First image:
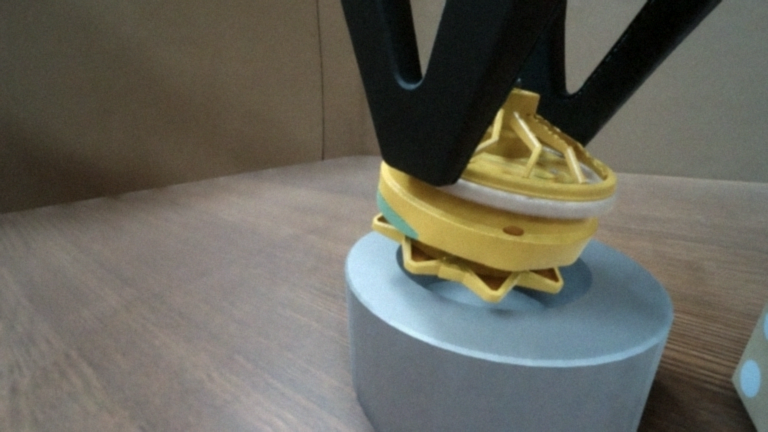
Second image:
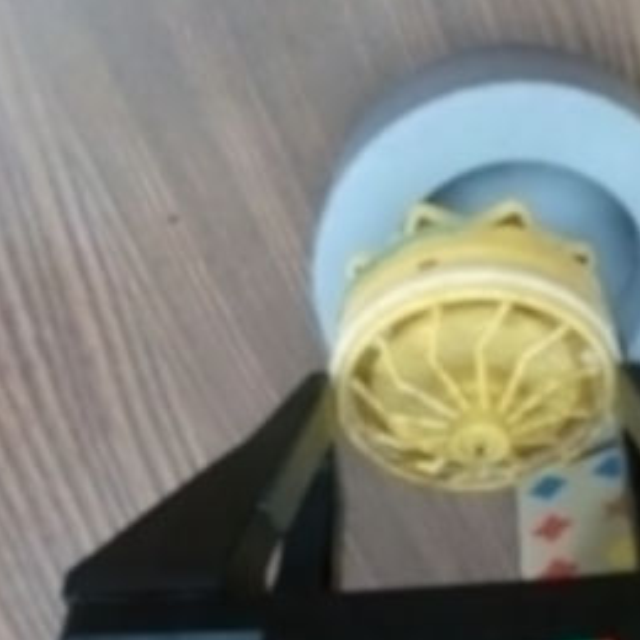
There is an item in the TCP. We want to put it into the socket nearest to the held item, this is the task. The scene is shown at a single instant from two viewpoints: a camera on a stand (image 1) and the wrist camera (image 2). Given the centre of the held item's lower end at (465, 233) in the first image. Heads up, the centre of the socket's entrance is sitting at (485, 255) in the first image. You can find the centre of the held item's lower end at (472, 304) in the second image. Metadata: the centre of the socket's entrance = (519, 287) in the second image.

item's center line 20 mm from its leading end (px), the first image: (489, 162)
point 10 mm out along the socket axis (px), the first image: (488, 223)
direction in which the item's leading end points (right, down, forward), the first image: [-0.15, 0.86, 0.49]
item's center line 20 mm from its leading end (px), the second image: (476, 378)
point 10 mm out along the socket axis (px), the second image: (522, 309)
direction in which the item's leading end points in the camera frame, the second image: [-0.07, -0.67, 0.74]
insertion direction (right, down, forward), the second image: [-0.05, -0.46, 0.89]
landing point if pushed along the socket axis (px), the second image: (472, 285)
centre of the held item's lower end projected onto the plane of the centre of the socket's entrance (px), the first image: (463, 264)
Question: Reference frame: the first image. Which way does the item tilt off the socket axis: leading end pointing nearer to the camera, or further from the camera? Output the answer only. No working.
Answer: further
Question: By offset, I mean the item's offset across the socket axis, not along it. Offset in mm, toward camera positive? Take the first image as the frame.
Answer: 7.2 mm
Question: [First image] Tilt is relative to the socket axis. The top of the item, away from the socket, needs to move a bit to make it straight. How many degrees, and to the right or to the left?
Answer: 13° to the left
